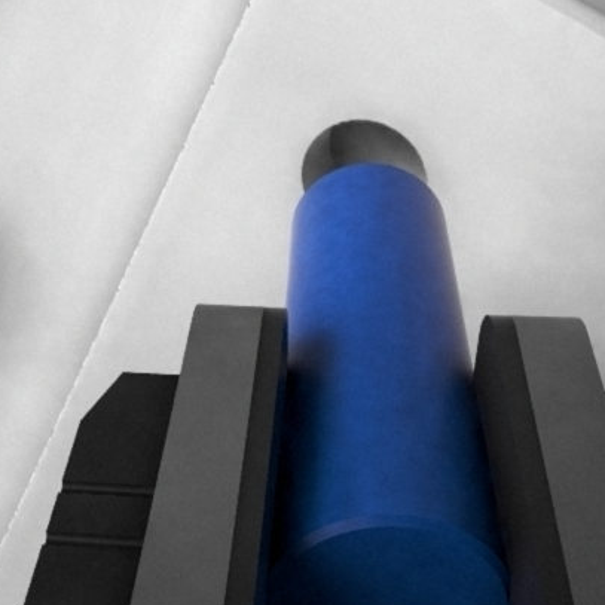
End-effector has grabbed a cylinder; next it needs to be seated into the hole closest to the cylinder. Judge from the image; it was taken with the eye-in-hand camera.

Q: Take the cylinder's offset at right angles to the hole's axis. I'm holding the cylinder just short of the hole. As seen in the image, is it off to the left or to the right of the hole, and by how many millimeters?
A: To the right, 7.1 mm

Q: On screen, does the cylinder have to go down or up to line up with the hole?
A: Down

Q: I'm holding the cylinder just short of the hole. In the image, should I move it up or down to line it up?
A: down

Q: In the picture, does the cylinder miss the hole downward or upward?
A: It misses upward in the picture.

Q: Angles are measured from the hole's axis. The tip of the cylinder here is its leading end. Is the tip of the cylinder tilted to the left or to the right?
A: The tip is tilted to the left.

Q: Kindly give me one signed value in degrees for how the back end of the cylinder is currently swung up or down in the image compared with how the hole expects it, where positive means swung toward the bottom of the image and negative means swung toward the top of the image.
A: +5°

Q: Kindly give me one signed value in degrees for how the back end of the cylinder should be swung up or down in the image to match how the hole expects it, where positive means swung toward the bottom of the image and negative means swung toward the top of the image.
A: -5°

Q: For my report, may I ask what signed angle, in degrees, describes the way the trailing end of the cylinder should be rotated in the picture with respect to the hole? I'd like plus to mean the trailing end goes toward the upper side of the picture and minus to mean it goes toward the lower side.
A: +5°
